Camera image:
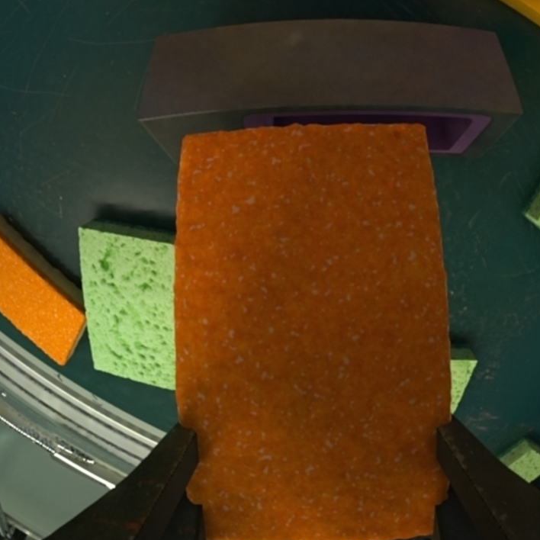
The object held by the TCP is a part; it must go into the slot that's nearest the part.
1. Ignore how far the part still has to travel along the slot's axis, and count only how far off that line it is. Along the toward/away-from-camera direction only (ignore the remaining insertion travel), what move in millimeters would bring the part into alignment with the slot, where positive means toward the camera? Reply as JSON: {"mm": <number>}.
{"mm": -24.4}
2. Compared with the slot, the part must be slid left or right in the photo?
Right
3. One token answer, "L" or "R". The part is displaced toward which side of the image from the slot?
L
